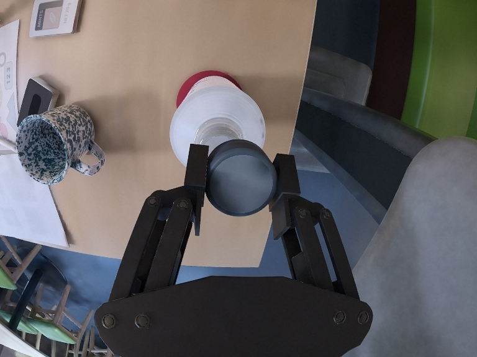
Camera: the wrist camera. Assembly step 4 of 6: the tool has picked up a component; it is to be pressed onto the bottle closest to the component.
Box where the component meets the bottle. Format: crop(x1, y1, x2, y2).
crop(180, 100, 320, 240)
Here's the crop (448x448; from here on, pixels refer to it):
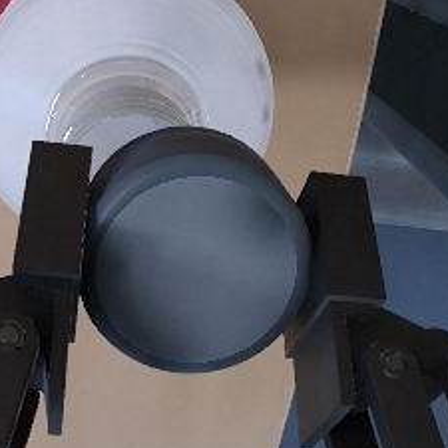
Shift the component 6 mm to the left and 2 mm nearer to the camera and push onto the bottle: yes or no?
No. Tilt the component's rear end 7 deg further from the camera, pivoting on its leading end. Then make that move, and push it straight on.
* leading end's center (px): (184, 228)
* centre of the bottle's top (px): (132, 180)
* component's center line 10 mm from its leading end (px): (191, 252)
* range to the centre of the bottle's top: 12.2 cm
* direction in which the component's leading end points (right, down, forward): [-0.10, -0.36, 0.93]
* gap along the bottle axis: 17 mm
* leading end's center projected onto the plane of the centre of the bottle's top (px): (171, 182)
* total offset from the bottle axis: 7 mm
